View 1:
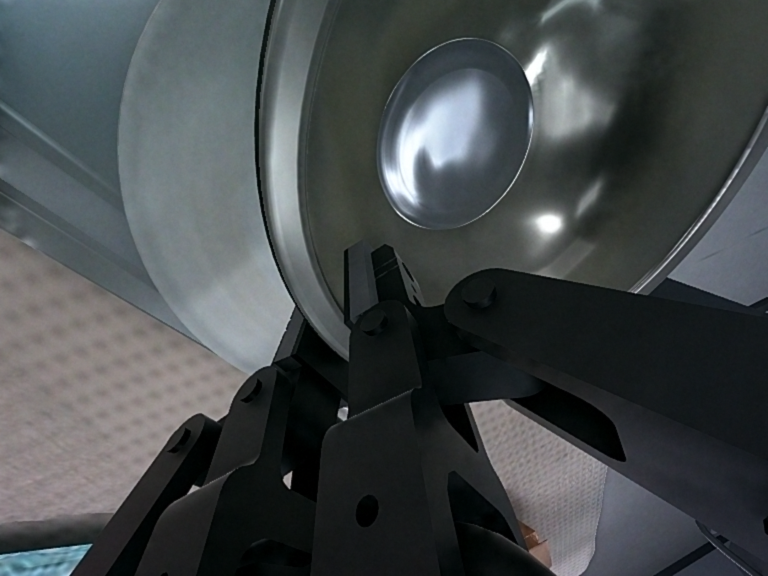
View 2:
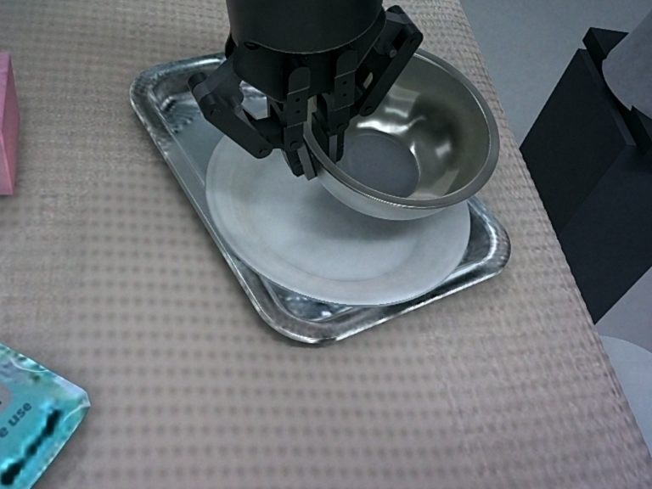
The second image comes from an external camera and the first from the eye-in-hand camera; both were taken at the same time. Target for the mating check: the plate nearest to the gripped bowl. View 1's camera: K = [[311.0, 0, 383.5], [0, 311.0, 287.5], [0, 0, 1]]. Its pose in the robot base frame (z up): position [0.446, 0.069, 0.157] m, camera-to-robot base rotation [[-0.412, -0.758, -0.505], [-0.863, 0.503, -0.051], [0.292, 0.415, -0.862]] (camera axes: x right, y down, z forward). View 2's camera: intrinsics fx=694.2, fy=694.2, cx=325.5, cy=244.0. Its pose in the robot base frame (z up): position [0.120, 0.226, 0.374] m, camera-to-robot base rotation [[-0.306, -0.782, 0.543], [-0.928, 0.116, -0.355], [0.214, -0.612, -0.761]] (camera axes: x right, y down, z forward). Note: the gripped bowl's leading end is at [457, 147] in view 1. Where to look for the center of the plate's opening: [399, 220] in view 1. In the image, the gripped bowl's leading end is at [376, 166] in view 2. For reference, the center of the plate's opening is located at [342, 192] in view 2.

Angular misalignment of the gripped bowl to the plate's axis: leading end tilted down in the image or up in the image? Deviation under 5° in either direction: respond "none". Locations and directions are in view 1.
Up

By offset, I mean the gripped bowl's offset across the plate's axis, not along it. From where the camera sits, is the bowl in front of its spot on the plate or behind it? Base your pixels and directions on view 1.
behind

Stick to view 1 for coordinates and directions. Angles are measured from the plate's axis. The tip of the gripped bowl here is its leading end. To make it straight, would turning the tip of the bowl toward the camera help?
No

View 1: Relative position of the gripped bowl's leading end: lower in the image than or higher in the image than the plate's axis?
Higher

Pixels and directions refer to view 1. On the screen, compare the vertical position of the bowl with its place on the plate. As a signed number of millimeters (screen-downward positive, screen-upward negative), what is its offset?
-31.6 mm
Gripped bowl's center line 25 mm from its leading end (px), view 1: [498, 163]
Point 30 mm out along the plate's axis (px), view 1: [430, 242]
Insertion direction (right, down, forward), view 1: [-0.29, -0.41, 0.86]
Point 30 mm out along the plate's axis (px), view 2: [353, 161]
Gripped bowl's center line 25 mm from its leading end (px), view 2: [386, 144]
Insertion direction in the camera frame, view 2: [-0.21, 0.61, 0.76]
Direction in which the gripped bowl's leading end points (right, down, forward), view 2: [-0.22, 0.49, 0.84]
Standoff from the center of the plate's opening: 6.1 mm
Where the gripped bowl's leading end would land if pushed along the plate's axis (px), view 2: [373, 172]
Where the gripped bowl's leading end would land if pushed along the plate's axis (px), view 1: [449, 147]
